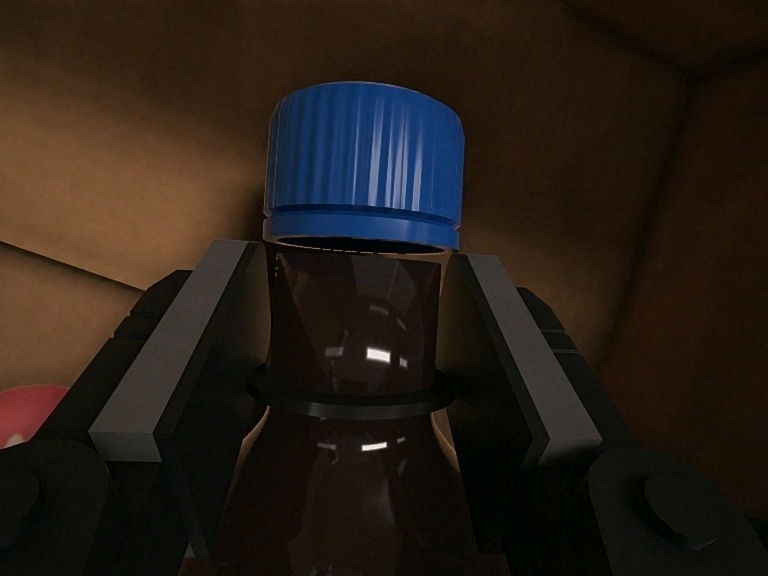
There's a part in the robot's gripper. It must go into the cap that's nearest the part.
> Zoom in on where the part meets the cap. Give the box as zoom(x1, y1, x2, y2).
zoom(90, 100, 560, 570)
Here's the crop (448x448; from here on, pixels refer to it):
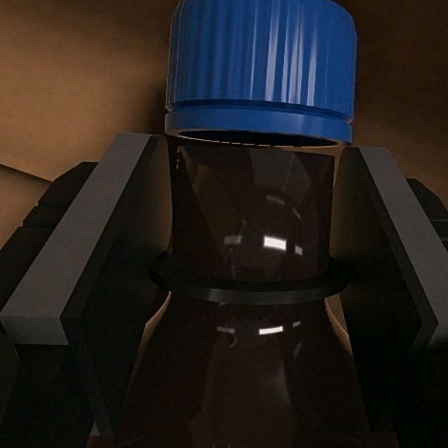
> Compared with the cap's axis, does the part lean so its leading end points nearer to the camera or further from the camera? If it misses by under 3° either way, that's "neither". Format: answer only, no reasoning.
neither
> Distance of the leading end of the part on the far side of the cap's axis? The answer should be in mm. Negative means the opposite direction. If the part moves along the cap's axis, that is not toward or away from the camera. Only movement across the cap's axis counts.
0
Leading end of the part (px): [257, 152]
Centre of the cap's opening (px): [259, 139]
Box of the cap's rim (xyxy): [179, 130, 338, 146]
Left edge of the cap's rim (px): [178, 134]
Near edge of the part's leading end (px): [257, 148]
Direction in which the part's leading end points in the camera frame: [0.06, -1.00, -0.02]
